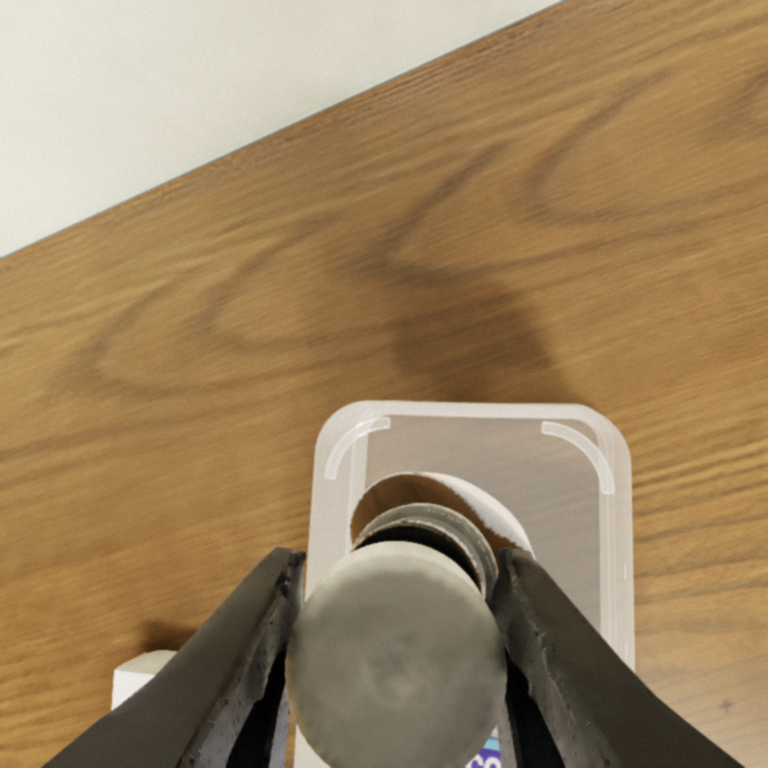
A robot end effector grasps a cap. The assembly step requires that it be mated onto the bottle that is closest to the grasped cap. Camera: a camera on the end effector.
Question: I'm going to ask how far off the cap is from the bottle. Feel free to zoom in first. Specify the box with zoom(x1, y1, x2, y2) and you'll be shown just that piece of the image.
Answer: zoom(190, 348, 610, 768)
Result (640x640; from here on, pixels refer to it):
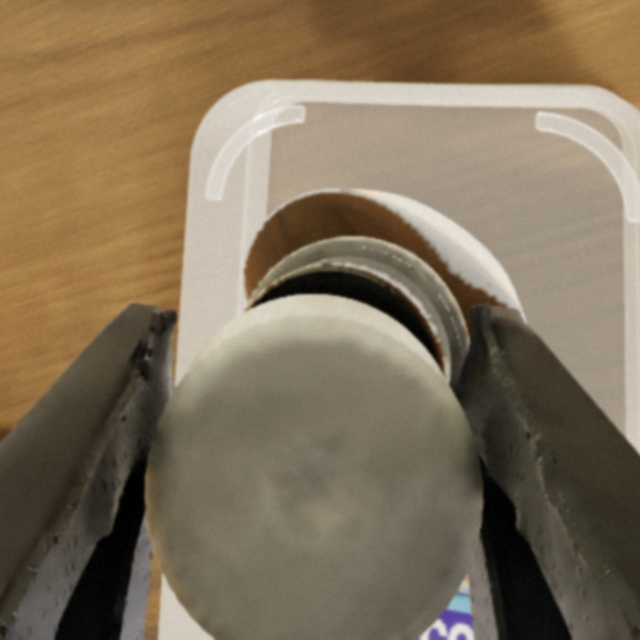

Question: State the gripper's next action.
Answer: Swing the cap's rear end 11° left, pivoting on its leading end. Shift the cap 1 mm right and 5 mm up in the image. Then slide it straight on.

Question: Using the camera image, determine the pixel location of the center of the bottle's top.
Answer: (331, 381)

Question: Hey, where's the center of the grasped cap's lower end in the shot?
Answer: (314, 444)

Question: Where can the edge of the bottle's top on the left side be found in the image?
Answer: (222, 376)

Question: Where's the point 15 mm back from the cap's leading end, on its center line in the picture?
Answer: (313, 493)

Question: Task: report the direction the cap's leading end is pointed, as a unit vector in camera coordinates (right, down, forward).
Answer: [0.03, 0.15, 0.99]

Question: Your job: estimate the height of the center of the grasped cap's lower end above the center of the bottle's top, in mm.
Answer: 6 mm

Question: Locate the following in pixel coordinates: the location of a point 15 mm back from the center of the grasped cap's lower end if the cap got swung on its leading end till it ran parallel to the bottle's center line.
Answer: (280, 492)

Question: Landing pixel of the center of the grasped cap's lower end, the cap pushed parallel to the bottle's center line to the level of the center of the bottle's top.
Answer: (325, 428)
